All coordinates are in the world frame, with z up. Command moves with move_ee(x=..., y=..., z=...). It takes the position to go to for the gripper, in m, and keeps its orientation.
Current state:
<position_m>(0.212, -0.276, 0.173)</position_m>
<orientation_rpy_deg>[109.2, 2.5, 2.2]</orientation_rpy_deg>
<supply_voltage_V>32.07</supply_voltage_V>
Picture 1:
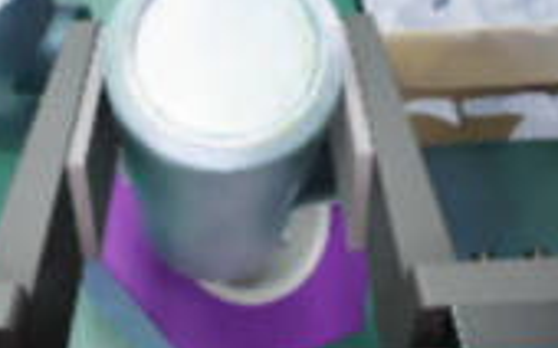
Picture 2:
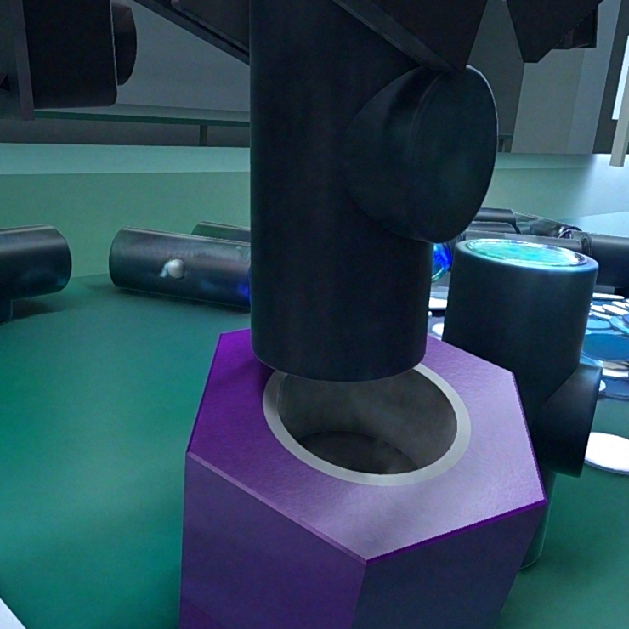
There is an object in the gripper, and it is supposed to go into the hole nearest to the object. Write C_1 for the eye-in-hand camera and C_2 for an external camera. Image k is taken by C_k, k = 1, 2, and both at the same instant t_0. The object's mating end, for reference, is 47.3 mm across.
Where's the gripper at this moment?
(0.212, -0.276, 0.173)

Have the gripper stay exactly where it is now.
move_ee(x=0.212, y=-0.276, z=0.173)
